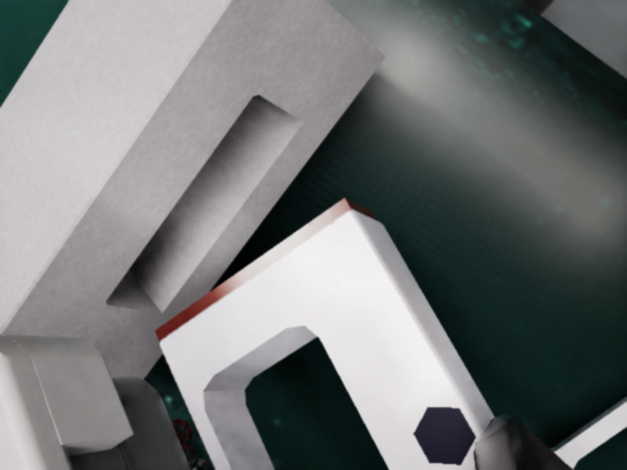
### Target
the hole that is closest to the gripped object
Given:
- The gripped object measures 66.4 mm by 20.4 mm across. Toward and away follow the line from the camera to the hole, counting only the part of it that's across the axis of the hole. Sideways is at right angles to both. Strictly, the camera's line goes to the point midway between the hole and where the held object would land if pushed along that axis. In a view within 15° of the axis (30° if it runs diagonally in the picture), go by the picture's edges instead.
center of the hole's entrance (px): [205, 212]
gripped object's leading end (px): [263, 271]
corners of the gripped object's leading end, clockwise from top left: [154, 330], [344, 197], [372, 211], [195, 333]
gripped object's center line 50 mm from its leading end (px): [346, 441]
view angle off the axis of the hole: 51.4°
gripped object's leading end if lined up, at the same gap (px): [239, 249]
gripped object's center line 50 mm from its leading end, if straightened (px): [384, 403]
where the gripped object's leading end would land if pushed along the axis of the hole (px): [229, 235]
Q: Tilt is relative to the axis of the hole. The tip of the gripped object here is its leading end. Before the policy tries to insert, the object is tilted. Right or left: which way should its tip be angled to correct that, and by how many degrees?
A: Left, 15.2 degrees
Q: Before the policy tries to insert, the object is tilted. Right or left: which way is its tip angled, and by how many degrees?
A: Right, 15.2 degrees
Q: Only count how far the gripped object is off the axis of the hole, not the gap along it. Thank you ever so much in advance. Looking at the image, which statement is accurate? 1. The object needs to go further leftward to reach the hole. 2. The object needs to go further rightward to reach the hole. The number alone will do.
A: 1
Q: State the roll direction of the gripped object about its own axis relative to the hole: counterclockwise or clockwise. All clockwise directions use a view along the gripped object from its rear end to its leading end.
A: clockwise
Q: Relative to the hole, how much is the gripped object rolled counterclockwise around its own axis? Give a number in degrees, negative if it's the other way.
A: -2.7
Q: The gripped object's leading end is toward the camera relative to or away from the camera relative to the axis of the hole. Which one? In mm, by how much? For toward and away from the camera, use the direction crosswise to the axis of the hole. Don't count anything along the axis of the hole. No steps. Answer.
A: away, 15.4 mm
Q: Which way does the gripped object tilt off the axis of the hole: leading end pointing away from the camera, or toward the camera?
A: toward
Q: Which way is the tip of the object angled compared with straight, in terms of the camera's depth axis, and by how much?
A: Toward the camera, 11.2°
